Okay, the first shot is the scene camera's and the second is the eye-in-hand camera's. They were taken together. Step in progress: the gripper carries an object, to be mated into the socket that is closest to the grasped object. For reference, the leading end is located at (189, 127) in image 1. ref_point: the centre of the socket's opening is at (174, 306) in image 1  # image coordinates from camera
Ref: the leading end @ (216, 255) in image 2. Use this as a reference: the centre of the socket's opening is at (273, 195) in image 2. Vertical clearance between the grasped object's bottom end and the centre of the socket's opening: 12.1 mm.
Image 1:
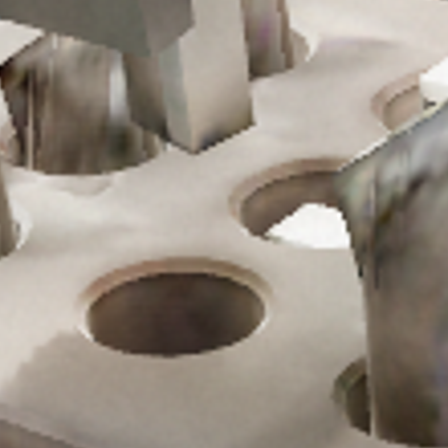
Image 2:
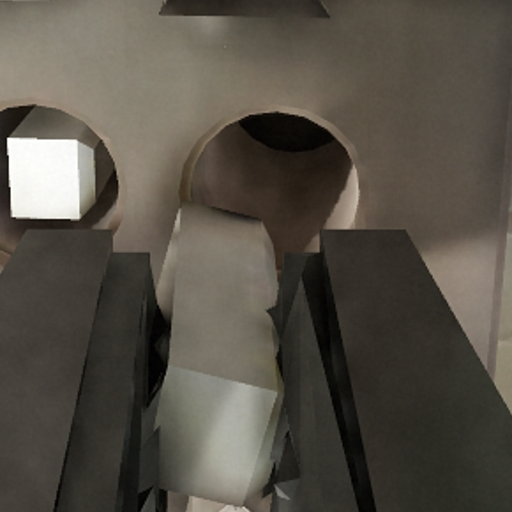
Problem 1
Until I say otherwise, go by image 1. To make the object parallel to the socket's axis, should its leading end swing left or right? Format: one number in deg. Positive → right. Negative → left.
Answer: -2
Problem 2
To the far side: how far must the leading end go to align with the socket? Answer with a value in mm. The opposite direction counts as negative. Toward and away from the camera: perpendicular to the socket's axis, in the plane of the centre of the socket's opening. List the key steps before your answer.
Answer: Image 1: leading end at (189, 127), socket at (174, 306)
Image 2: leading end at (216, 255), socket at (273, 195)
Let g be the gap along the axis, d the offset away from image 1's camera, and s the offset to the right in image 1
s ≈ 2.0 mm
In image 1 it looks 11.5 mm out along the axis: 0.87 g + 0.49 d = 11.5
In image 2 it looks -2.8 mm across the axis (right is positive): -0.67 d - 0.74 s = -2.8
Solving: g = 12.1 mm, d = 2.0 mm
Final answer: -2.0
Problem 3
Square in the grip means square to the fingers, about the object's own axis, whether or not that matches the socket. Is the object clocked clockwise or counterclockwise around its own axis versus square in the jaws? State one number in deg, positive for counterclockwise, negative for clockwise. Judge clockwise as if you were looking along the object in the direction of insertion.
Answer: -15
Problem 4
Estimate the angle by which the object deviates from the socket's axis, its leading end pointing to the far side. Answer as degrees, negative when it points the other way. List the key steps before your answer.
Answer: If it were straight, the object would be seen about 63° from end-on
It's seen about 58° from end-on
Its rear end leans 63 - 58 = 5° to the near side, so its leading end points to the far side
Final answer: +5
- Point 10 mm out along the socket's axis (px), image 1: (161, 171)
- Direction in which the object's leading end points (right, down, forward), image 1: [0.21, 0.86, 0.46]
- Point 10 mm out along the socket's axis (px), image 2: (264, 248)
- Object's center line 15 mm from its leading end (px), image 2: (216, 359)
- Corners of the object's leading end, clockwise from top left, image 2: (181, 198), (277, 223), (250, 311), (157, 287)
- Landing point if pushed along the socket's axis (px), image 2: (234, 190)
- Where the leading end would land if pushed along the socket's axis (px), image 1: (203, 290)
